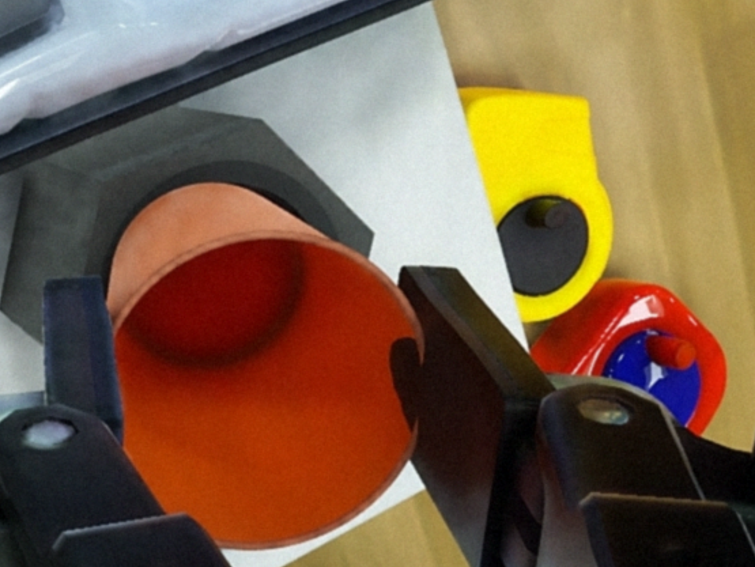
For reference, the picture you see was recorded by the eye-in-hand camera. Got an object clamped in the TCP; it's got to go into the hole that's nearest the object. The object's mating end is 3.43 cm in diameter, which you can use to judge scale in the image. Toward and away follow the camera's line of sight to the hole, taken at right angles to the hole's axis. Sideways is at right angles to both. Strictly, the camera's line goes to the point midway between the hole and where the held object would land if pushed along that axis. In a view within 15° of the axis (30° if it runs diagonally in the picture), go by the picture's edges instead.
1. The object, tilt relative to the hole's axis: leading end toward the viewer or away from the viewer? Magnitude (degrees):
12° away
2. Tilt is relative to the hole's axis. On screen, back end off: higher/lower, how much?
Lower, 12°
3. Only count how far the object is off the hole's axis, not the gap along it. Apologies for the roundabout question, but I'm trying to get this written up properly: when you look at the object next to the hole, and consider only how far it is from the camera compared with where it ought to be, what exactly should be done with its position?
Move it farther from the camera
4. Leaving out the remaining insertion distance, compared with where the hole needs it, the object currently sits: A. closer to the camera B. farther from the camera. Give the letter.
A
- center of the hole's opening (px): x=224, y=294
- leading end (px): x=206, y=275
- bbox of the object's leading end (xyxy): [110, 181, 301, 365]
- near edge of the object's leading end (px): x=121, y=232
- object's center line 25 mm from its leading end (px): x=231, y=325
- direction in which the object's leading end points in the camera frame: [-0.04, -0.29, 0.96]
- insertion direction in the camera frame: [-0.31, -0.18, 0.93]
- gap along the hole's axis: 6.8 mm
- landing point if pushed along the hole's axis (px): x=189, y=267
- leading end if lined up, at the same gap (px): x=242, y=302
